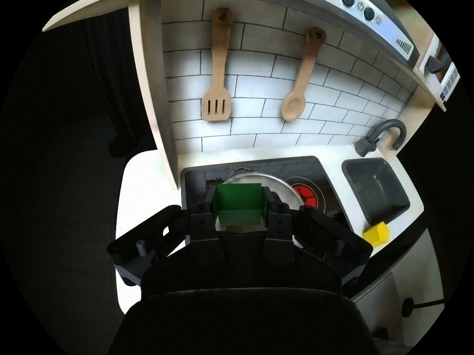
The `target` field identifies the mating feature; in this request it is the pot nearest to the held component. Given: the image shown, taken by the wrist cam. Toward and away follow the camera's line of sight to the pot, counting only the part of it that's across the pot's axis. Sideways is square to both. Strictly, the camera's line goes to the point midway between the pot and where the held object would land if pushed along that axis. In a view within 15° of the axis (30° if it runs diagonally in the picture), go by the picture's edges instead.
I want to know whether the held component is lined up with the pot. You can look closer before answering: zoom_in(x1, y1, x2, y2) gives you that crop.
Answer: zoom_in(120, 130, 340, 350)
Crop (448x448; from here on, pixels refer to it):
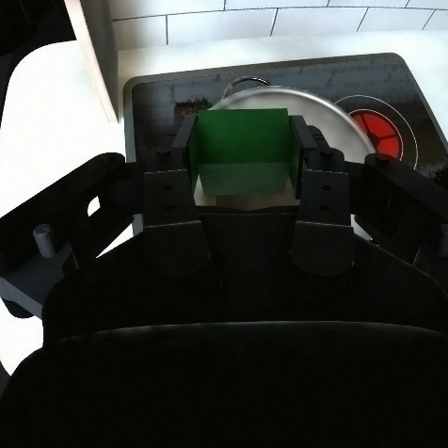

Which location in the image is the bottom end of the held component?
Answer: (242, 170)

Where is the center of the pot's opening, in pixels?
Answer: (288, 172)

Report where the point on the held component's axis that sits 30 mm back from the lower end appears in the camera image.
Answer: (244, 141)

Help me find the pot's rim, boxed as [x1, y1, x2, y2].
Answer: [185, 89, 379, 275]

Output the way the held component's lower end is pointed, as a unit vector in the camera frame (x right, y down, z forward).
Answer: [0.00, 0.60, 0.80]

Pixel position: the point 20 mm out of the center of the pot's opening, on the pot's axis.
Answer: (297, 158)

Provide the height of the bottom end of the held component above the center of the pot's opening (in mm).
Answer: 16 mm

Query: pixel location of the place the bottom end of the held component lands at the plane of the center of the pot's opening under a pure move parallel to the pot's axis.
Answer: (239, 181)

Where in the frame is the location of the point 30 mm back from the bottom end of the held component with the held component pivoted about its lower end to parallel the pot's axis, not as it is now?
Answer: (251, 143)

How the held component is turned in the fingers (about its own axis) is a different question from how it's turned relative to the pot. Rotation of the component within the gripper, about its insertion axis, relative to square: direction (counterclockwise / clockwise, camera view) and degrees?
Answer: counterclockwise, 2°

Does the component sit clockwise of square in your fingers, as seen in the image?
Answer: No

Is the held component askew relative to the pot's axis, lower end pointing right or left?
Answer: Right

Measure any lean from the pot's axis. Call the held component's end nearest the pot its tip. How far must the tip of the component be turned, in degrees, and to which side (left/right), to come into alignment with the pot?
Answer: 6 degrees, left

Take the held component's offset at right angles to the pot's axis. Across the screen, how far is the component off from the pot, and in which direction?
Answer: 22 mm to the left

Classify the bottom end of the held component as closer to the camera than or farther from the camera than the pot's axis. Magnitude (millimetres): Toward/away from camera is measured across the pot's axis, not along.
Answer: Closer, 18 mm

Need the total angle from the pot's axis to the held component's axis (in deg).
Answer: 6°
